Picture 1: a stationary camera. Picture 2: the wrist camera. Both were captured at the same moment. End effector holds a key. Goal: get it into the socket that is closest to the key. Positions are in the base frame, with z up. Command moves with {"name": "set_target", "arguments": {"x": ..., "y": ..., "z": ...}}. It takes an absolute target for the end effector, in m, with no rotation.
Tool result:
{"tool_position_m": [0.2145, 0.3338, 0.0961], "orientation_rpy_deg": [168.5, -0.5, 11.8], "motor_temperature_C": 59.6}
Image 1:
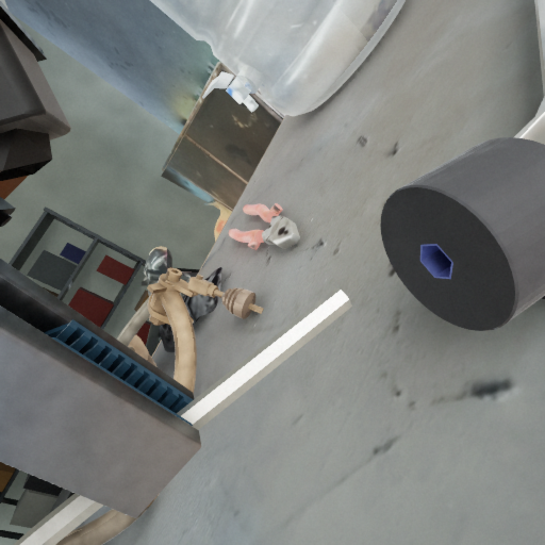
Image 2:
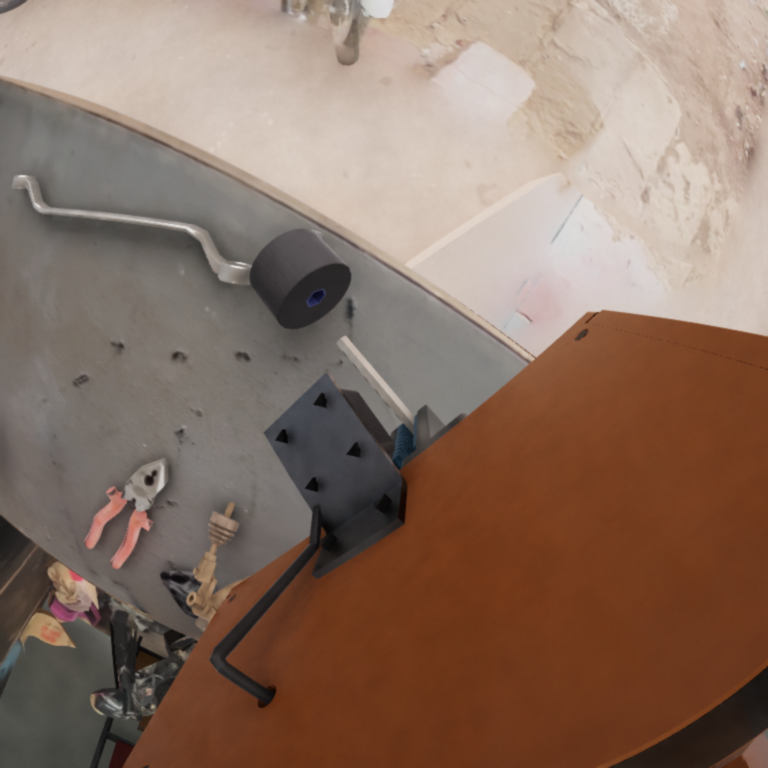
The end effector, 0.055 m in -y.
{"name": "set_target", "arguments": {"x": 0.2145, "y": 0.2788, "z": 0.0961}}
